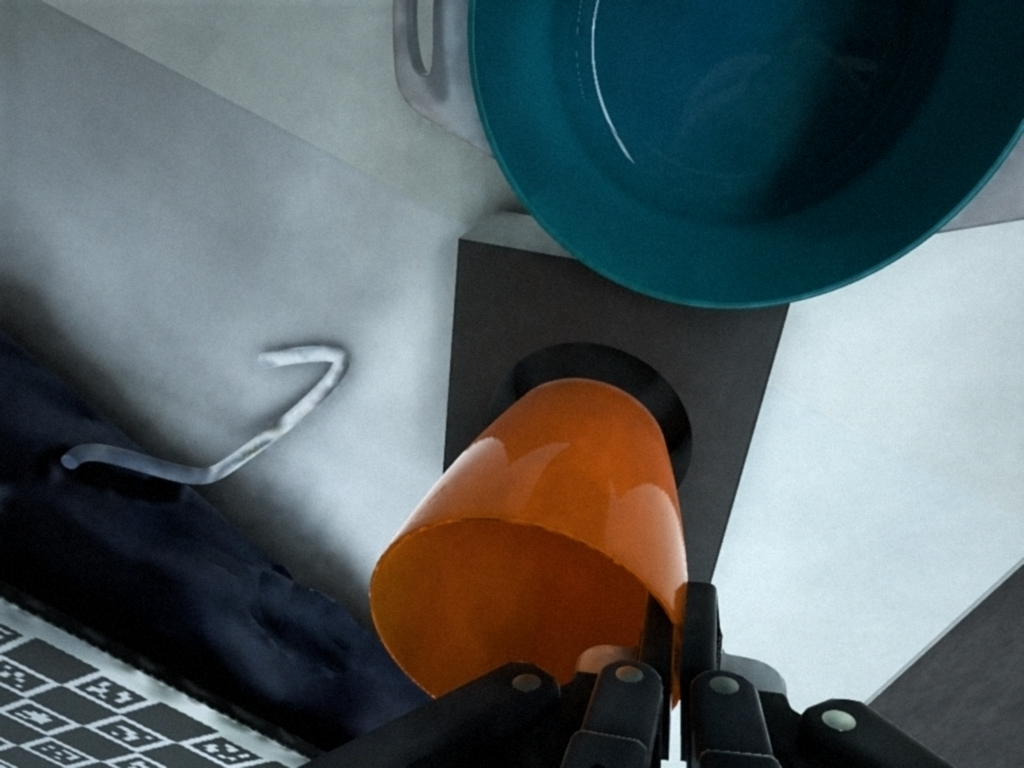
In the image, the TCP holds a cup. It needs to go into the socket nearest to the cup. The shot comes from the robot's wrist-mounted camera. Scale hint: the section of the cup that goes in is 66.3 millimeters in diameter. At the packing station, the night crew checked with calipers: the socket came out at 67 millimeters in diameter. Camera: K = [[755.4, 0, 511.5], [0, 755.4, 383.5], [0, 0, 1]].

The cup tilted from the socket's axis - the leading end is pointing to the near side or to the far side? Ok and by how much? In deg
7° to the near side
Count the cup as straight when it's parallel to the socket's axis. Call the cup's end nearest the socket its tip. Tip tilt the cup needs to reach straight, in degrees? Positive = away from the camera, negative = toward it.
+7°
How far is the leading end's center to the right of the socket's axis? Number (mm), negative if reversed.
0
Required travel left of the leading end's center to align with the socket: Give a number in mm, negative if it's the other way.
0
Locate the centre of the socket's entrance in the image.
[586, 438]
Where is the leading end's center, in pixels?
[585, 445]
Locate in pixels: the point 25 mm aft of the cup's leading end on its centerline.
[568, 495]
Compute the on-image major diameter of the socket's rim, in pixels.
209
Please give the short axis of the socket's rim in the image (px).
178
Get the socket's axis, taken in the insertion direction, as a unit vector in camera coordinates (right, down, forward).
[0.27, -0.42, 0.87]
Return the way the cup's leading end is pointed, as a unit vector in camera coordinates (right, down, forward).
[0.27, -0.52, 0.81]
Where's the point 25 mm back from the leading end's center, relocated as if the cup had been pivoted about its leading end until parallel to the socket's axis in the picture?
[569, 487]
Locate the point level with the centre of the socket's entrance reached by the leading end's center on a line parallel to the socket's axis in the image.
[587, 439]
